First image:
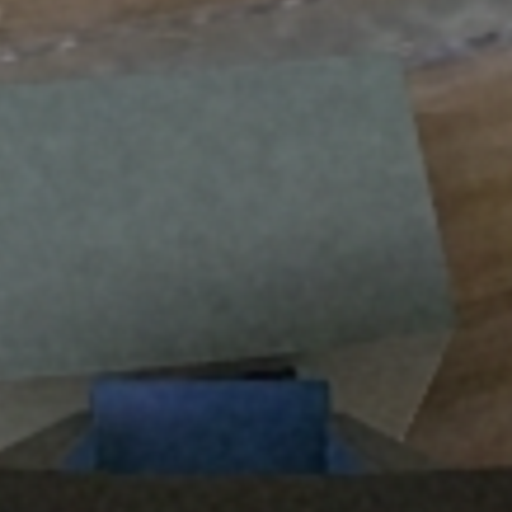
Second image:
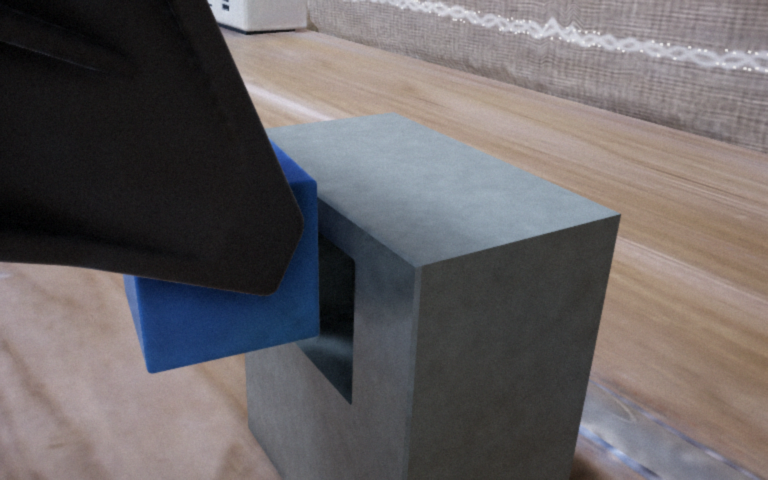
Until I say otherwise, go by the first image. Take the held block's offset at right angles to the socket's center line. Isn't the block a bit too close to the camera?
Yes
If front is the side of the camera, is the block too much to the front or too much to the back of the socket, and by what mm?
Too much to the front, 14.1 mm.
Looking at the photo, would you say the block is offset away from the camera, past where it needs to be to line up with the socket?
No
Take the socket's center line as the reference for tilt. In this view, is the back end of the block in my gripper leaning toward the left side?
Yes
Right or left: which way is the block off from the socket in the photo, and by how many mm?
Right, 0.8 mm
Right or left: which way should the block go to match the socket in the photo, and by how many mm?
Left, 0.8 mm
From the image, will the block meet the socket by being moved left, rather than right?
Yes
